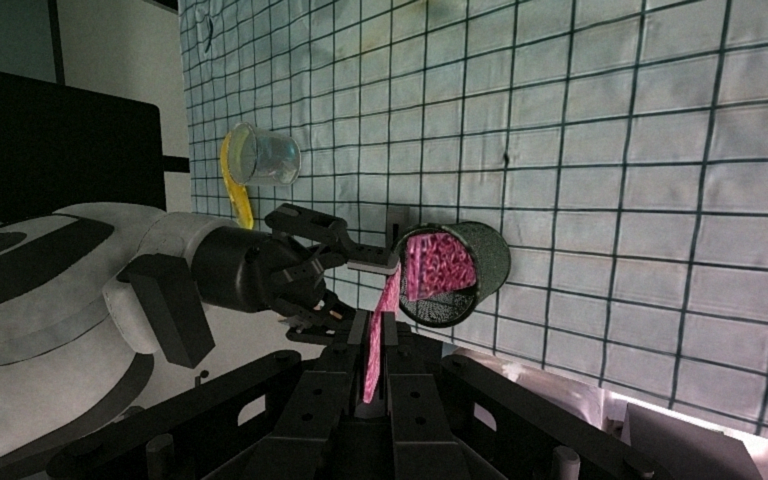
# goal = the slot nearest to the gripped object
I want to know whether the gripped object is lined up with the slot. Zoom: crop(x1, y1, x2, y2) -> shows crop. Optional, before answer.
crop(300, 170, 510, 380)
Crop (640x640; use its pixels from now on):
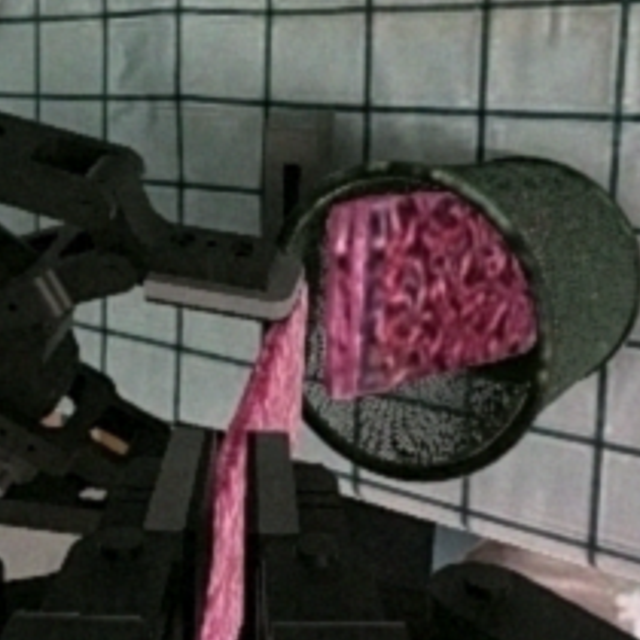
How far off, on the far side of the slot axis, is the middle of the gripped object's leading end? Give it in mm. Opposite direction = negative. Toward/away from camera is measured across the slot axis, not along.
+11.8
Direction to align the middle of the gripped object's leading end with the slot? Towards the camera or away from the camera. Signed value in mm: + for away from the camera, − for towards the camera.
-11.8
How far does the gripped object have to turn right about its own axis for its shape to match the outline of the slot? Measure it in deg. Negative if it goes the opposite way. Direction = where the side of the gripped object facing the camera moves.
-3
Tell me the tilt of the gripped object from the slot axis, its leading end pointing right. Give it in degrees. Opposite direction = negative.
+12
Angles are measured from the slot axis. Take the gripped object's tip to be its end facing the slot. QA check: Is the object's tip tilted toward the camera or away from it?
The tip is tilted 15° toward the camera.
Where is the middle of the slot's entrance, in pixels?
(289, 247)
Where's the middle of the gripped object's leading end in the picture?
(295, 362)
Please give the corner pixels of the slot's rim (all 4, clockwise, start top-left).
(282, 162), (301, 163), (296, 328), (278, 328)
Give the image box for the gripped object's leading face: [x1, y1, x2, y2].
[284, 279, 308, 437]
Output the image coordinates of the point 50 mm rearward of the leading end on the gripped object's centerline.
(250, 487)
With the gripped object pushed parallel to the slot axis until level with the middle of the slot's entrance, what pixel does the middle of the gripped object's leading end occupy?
(297, 279)
